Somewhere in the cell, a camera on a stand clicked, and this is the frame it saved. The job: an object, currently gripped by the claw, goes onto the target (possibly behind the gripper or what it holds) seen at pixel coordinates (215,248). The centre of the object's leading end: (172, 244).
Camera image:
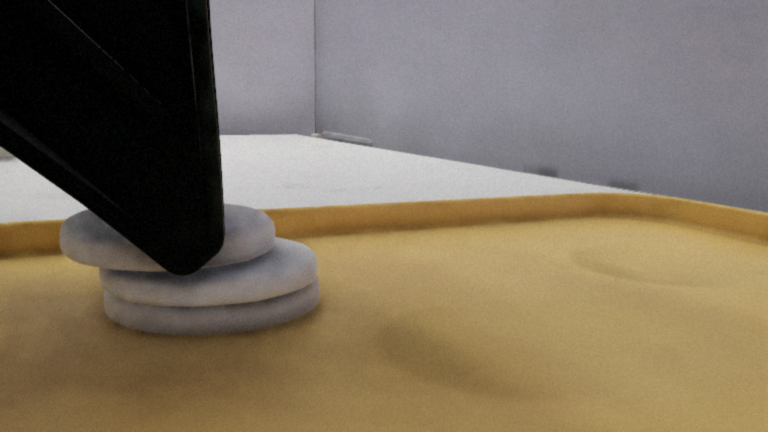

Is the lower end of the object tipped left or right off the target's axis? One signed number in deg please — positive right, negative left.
-1

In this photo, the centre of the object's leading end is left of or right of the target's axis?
left

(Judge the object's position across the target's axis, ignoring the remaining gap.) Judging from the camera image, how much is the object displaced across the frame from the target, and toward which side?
11 mm toward the left
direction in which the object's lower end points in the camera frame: [-0.05, 0.98, 0.19]
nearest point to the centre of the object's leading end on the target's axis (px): (215, 243)
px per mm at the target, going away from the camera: 0.8

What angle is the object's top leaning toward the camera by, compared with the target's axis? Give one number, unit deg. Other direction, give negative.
1
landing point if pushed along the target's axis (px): (172, 249)
